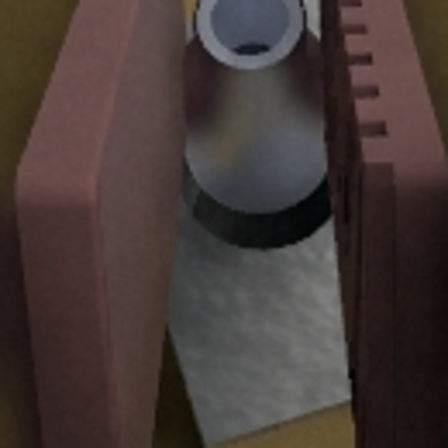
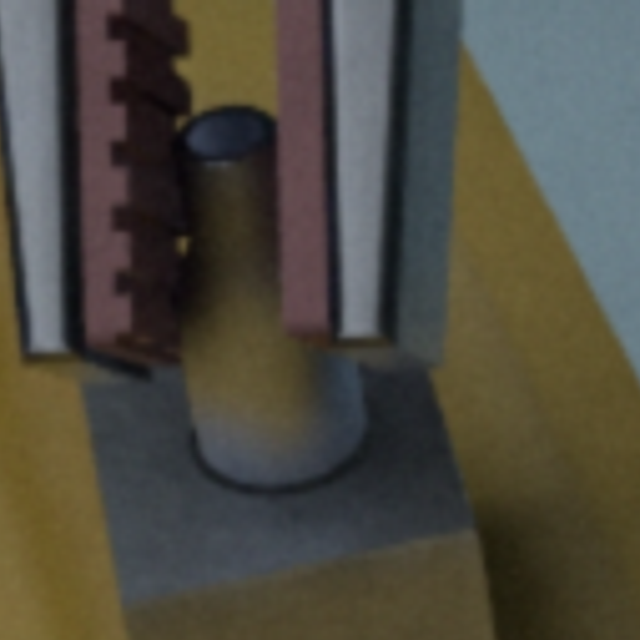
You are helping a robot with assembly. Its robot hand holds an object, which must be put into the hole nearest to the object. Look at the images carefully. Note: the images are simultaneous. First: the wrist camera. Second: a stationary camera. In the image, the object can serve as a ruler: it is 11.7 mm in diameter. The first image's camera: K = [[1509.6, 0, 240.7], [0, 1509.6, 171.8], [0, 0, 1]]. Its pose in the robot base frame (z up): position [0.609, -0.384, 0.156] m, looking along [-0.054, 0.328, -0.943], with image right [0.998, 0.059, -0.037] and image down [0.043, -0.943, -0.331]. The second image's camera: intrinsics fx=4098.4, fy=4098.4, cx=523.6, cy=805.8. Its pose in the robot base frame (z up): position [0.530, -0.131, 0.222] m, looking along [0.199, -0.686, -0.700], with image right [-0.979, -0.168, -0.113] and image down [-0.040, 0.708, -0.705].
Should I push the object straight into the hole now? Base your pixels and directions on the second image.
Not yet. Shift the object 1.7 mm away from the camera. Then guide it straight in.
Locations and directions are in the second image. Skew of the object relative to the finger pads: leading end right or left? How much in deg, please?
0.1 deg right
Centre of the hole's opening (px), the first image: [262, 168]
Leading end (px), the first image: [259, 144]
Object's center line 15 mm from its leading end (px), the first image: [254, 75]
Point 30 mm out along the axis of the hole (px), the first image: [251, 5]
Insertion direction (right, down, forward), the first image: [0.04, 0.33, 0.94]
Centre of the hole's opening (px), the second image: [285, 431]
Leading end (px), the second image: [283, 435]
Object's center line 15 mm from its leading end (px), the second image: [249, 259]
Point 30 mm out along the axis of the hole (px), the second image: [214, 76]
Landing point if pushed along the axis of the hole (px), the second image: [285, 447]
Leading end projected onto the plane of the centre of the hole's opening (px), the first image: [259, 148]
